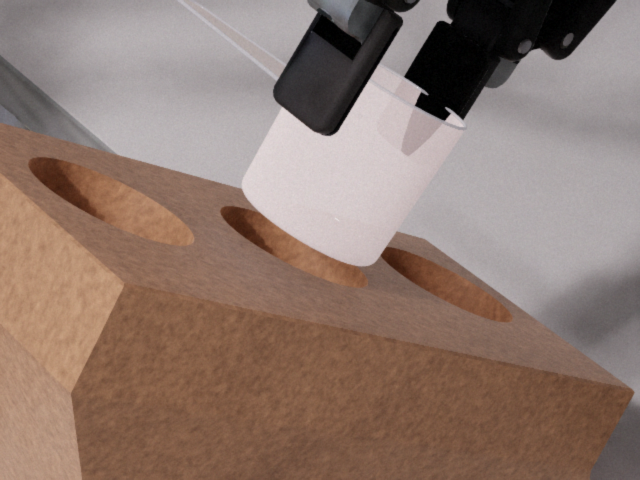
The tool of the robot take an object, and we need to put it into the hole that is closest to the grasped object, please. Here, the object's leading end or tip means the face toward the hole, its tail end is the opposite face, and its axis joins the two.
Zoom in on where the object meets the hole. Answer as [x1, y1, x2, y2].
[210, 60, 530, 380]
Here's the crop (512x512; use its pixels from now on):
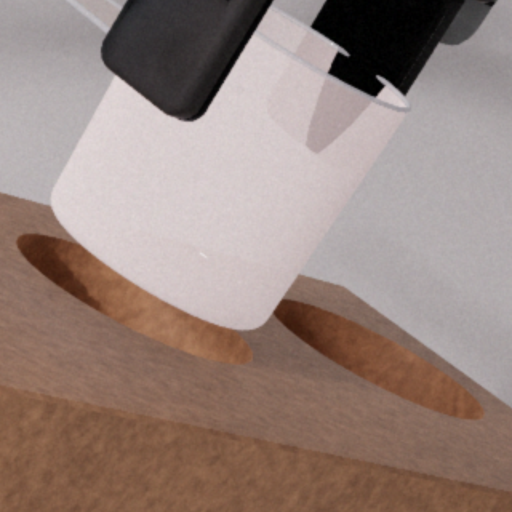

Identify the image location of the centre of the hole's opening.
(135, 298)

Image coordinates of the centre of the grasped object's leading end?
(151, 268)

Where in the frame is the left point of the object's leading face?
(47, 204)

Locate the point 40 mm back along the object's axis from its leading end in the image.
(269, 75)

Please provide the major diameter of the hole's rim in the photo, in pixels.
263 px

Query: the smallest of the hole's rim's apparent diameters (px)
56 px

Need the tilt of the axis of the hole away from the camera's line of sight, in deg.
78°

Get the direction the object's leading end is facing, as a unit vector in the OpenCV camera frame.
[-0.51, 0.83, 0.20]

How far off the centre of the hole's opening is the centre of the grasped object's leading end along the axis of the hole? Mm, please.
6.1 mm

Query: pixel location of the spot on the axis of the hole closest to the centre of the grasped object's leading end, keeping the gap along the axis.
(150, 267)

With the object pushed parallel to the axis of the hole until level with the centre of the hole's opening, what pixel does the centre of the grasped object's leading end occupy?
(136, 298)
